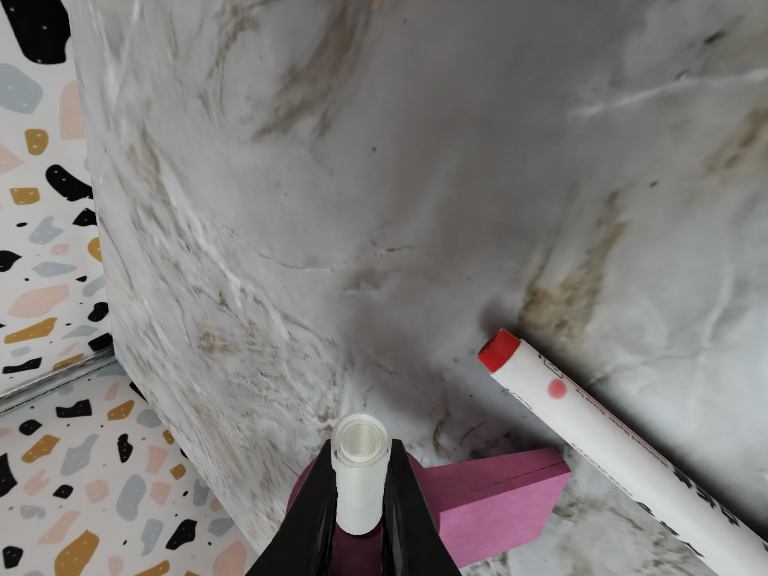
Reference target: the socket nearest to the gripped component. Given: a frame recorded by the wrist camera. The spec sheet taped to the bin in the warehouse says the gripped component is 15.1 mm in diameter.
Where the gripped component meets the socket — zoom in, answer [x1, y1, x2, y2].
[200, 316, 460, 576]
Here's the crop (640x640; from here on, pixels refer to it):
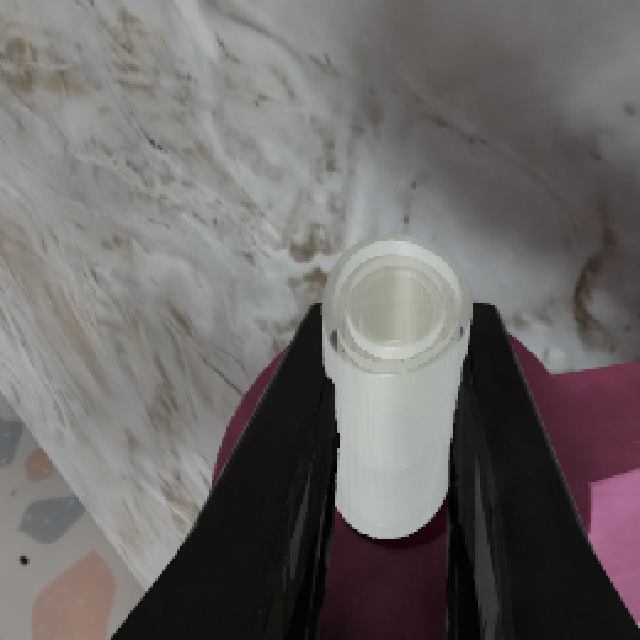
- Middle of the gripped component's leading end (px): (389, 466)
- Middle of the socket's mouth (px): (403, 463)
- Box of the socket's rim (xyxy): [328, 390, 476, 548]
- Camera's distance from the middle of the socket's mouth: 12.0 cm
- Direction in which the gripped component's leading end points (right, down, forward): [-0.06, 0.83, 0.55]
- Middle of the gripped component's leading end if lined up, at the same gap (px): (403, 452)
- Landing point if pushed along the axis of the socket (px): (390, 476)

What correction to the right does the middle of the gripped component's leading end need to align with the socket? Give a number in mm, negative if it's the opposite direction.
1.7

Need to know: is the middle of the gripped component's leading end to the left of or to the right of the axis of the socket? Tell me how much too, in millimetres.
1.7 mm left

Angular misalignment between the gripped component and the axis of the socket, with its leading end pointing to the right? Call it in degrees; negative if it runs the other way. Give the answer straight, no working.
-1.3

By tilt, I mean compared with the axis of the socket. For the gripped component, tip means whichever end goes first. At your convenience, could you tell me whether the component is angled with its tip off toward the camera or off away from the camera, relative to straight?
Away

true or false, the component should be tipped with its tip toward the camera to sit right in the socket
true

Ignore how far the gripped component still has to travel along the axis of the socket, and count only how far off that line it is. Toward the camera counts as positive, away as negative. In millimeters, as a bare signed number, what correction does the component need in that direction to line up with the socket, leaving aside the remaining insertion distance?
-1.5

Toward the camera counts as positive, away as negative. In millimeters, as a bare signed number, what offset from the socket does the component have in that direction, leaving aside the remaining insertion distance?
1.5
